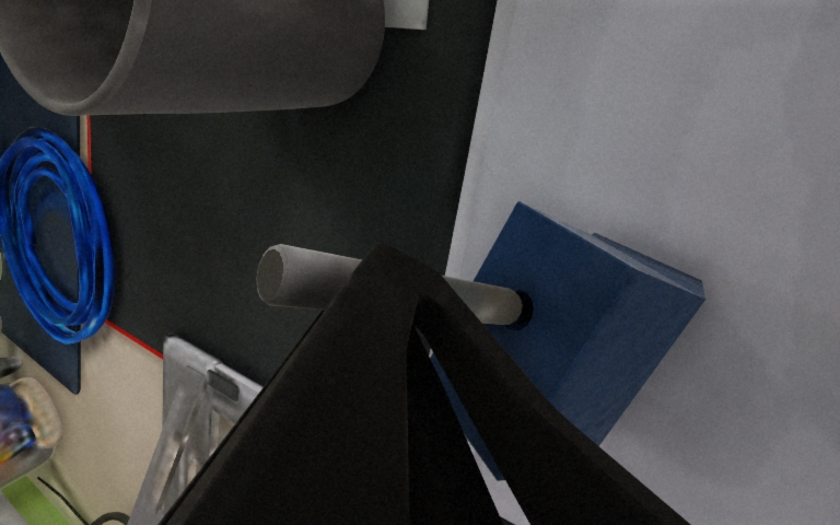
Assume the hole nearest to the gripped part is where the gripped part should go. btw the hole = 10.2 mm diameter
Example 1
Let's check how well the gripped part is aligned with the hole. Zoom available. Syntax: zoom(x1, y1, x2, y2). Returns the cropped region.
zoom(430, 250, 570, 390)
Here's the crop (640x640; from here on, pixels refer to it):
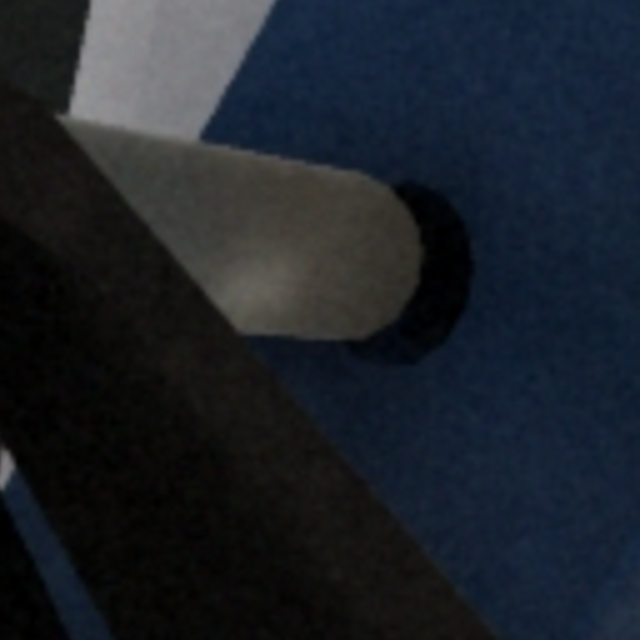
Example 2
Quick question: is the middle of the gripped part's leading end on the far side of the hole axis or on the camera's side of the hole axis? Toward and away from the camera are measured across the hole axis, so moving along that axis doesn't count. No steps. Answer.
far side
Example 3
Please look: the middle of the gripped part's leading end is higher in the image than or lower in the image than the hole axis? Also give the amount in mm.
0 mm
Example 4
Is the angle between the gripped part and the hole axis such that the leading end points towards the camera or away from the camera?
away
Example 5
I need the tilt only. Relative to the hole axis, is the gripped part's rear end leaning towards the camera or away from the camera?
towards
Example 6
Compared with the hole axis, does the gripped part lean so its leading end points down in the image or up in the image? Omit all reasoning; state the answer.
up
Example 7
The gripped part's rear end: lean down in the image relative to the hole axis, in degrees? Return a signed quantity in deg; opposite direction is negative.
3
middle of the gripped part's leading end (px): (354,257)
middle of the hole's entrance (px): (395,273)
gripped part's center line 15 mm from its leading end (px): (193,235)
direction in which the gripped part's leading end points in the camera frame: [0.67, 0.14, 0.73]
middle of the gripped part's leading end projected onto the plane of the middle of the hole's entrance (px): (364,259)
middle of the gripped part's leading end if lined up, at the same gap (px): (386,271)
